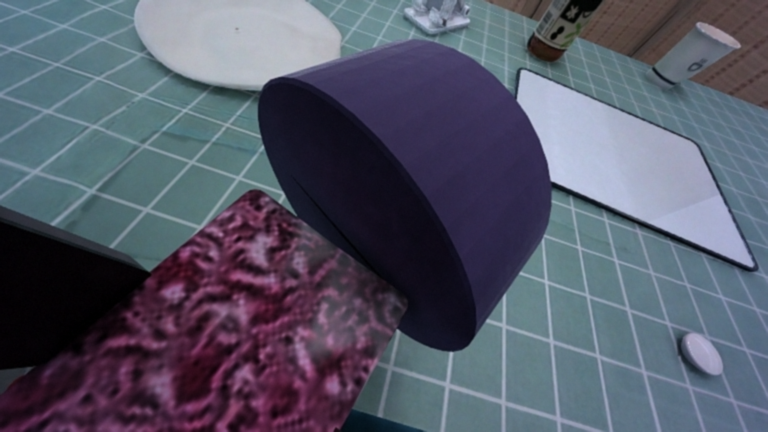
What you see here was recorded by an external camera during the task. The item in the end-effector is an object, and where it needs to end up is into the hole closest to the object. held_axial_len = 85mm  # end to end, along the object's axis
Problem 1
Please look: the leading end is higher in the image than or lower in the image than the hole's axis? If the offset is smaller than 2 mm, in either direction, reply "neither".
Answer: neither

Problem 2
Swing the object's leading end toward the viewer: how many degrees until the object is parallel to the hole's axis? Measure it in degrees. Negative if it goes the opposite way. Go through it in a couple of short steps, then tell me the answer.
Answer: If it were straight, the object would be seen about 76° from end-on
It's seen about 75° from end-on
Its tail end leans 76 - 75 = 1° toward the viewer, so its leading end points away from the viewer
So: 1

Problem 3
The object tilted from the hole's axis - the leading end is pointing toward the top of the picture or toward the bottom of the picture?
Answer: Up

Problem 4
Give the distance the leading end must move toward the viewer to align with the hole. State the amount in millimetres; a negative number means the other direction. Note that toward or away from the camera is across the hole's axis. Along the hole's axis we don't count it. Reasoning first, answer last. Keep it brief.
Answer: Leading end at (330, 241), hole at (343, 236)
Gap along the axis ≈ 5.8 mm
Pushed straight in, it lands at (346, 229)
Its miss has a component of 6.2 px toward the viewer
Scale that way ≈ 0.99 px/mm
Offset = 6.2 / 0.99 = 6.3 mm
So: -6.3
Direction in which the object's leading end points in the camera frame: [0.54, -0.70, 0.47]
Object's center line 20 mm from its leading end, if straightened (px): (265, 288)
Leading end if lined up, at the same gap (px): (329, 247)
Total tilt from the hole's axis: 13°
